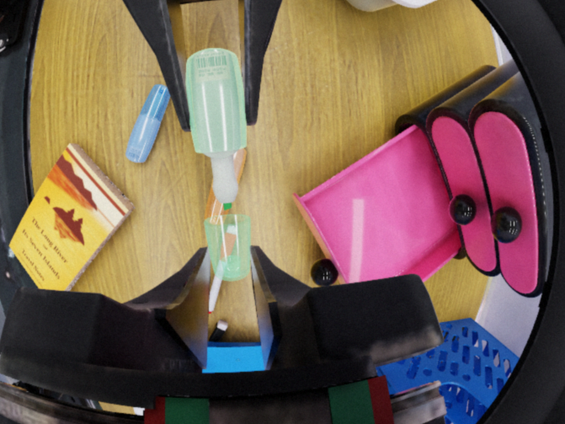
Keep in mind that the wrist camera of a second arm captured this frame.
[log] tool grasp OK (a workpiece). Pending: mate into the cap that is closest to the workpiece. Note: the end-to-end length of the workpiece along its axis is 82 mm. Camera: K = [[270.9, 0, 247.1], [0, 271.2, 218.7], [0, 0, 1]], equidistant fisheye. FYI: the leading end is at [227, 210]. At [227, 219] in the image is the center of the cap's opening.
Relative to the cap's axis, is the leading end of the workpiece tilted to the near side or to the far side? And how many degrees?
3° to the far side
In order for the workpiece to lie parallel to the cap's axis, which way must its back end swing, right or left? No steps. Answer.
right
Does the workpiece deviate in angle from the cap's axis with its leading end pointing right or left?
right
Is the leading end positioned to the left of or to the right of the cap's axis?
right
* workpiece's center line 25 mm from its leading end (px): [222, 164]
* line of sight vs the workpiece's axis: 64°
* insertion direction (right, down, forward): [0.05, 0.91, 0.41]
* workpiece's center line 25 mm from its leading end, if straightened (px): [224, 164]
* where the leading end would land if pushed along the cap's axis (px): [228, 218]
